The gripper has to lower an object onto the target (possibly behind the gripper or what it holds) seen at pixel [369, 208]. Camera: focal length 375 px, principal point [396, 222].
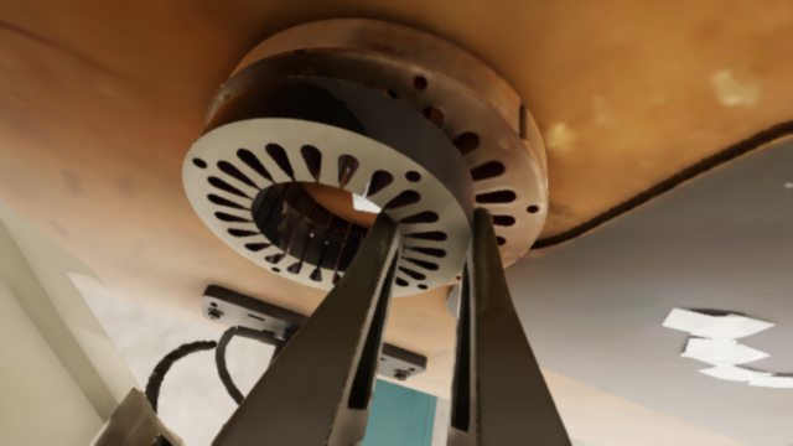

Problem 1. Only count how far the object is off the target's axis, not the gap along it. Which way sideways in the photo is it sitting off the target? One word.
left

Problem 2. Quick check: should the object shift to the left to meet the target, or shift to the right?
It should shift to the right.

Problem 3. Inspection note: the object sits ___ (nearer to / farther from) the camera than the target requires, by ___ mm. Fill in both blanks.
Nearer to, 17.0 mm

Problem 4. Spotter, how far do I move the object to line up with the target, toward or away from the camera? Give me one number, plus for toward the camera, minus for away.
-17.0 mm
